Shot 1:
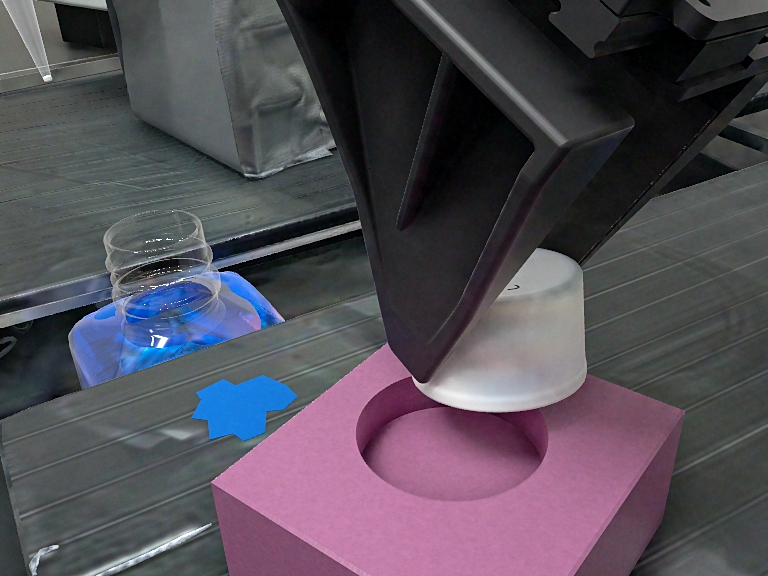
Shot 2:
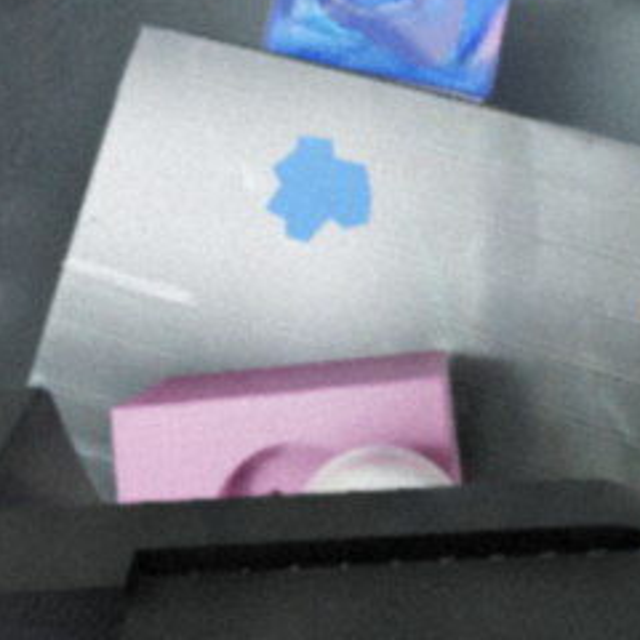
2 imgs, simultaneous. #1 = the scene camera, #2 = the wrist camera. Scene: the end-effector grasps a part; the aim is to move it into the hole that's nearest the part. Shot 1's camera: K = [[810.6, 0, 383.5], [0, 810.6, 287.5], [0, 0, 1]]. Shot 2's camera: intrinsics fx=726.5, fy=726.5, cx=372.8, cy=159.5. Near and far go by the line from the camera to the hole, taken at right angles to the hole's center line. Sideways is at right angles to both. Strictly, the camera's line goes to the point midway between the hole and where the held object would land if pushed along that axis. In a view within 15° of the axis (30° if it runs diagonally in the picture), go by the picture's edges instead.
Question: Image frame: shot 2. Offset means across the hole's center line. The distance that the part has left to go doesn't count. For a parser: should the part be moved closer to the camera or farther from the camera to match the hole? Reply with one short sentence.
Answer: It should be moved farther from the camera.
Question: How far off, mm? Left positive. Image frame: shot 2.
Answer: -17 mm
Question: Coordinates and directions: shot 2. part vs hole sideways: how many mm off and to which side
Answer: 17 mm, right
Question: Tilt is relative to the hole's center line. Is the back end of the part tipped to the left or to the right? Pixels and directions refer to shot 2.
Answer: right
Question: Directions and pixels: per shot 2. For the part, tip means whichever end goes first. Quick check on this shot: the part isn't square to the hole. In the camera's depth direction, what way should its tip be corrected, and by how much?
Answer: Toward the camera, 11.8°
